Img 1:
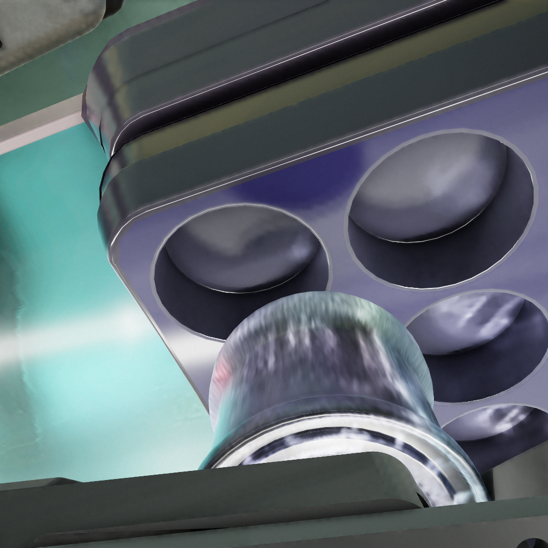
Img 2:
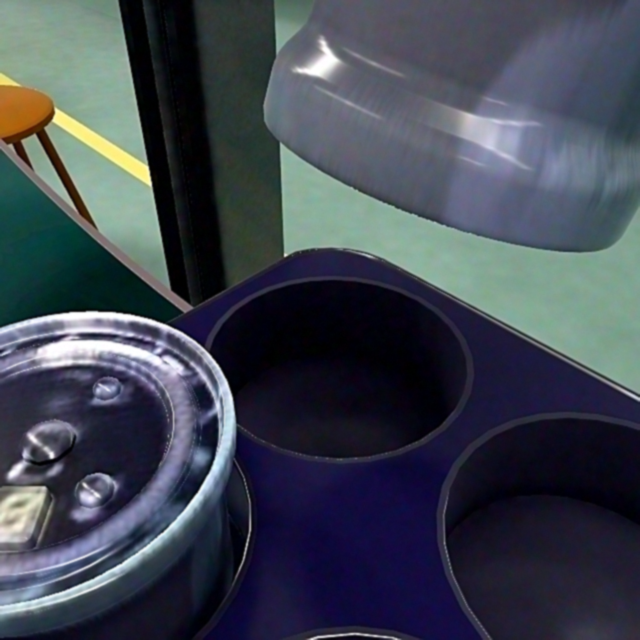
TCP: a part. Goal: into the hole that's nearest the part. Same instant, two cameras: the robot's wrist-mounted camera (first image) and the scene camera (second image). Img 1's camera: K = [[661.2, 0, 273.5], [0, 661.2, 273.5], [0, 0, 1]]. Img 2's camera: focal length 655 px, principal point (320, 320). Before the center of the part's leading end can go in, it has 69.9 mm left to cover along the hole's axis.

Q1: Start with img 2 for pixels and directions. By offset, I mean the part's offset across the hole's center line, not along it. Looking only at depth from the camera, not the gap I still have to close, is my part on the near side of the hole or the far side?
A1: It's on the near side.
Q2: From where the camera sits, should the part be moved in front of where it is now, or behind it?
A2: behind
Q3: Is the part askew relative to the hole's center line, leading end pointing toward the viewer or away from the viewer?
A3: toward
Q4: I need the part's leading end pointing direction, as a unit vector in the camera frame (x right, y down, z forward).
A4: [-0.28, 0.83, 0.49]
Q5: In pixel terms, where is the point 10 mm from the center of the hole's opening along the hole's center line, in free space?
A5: (337, 329)
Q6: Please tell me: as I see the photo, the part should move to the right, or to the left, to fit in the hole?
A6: To the left
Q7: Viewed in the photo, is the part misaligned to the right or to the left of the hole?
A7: Right
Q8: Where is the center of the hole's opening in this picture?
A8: (336, 355)
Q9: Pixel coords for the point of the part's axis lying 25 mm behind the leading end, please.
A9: (492, 31)
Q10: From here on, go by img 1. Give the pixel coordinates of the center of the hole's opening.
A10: (241, 278)
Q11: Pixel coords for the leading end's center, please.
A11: (319, 389)
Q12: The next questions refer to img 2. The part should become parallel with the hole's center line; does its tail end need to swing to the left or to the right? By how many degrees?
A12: left, 15 deg
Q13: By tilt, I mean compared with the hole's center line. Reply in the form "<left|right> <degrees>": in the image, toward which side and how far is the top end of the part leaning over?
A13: right 15
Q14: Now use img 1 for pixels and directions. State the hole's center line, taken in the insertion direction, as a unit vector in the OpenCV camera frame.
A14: [-0.03, -0.61, 0.79]
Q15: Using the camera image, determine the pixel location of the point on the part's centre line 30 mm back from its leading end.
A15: (324, 441)
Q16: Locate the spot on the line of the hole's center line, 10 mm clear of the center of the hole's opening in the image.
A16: (241, 293)
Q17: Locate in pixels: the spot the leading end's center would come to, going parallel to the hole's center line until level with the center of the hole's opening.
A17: (304, 262)
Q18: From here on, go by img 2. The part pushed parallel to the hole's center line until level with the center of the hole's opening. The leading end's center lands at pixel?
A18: (407, 410)
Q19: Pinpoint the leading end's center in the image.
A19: (439, 166)
